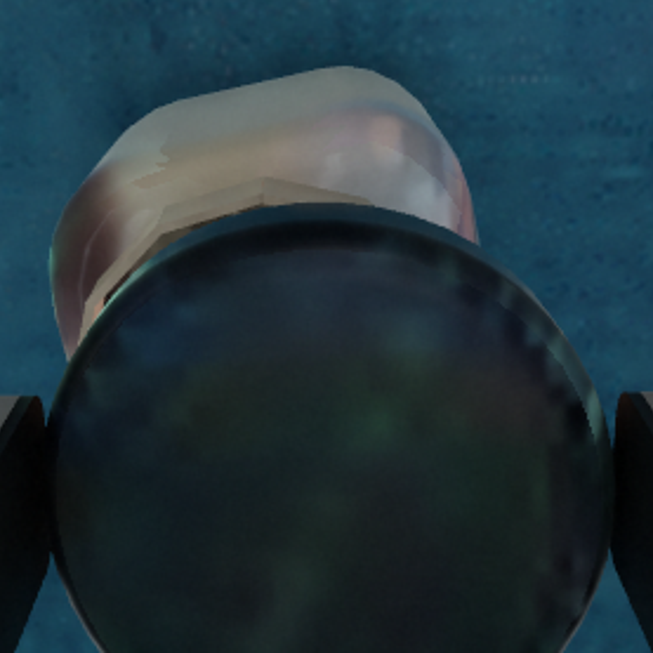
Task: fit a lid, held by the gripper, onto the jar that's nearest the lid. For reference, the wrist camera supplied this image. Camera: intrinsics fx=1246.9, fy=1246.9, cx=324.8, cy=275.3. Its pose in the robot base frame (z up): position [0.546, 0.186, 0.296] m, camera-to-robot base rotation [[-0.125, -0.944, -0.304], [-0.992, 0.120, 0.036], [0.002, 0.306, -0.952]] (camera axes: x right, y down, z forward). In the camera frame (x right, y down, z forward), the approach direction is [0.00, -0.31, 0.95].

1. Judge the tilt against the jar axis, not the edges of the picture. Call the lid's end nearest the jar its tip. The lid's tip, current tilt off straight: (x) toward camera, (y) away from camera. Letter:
y
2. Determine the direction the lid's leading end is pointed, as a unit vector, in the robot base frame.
[-0.03, 0.01, -1.00]
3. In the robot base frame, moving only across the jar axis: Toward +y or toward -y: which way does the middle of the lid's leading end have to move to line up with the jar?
+y
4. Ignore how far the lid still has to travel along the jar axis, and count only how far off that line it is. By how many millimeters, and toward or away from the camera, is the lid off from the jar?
5 mm toward the camera.
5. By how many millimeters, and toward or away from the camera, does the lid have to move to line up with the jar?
5 mm away from the camera.
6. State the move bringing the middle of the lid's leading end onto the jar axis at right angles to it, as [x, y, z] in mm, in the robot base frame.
[-3.9, 8.3, 0.0]
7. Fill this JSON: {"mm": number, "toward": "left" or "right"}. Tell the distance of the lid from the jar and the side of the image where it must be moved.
{"mm": 7, "toward": "left"}
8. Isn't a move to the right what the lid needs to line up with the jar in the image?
No
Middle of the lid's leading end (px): [324, 469]
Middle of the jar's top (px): [272, 391]
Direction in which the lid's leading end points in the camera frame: [0.00, -0.28, 0.96]
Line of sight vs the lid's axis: 25°
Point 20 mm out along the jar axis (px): [267, 450]
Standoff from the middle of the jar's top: 36 mm
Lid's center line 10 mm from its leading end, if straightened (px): [324, 508]
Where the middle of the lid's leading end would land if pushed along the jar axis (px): [324, 361]
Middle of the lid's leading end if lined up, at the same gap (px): [261, 505]
